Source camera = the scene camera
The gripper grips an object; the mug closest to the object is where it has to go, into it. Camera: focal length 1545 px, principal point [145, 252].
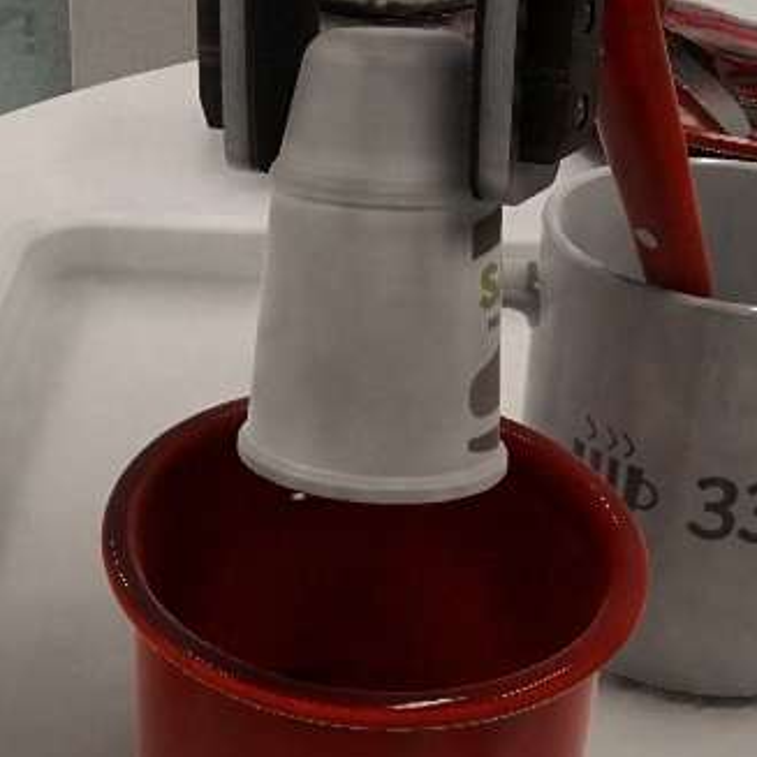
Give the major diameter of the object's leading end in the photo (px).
269
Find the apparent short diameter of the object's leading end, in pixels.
89
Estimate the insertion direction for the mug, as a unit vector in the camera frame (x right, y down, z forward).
[0.02, 0.90, 0.43]
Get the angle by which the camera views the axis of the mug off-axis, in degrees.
54.5
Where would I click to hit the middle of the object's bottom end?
[370, 456]
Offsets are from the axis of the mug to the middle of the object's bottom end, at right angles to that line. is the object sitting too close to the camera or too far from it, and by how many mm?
too far from the camera, 5.4 mm
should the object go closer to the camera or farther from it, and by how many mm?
closer to the camera, 5.4 mm
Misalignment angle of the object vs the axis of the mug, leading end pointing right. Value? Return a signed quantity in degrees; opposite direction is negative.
-0.1
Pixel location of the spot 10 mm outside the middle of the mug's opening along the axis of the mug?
[374, 475]
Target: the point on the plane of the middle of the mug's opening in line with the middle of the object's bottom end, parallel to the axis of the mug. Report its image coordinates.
[367, 506]
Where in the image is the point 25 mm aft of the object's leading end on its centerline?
[378, 314]
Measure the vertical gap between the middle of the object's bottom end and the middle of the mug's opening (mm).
10.3
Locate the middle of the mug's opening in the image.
[371, 524]
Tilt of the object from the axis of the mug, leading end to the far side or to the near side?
near side
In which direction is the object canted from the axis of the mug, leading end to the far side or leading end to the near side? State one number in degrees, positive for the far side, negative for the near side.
-13.7
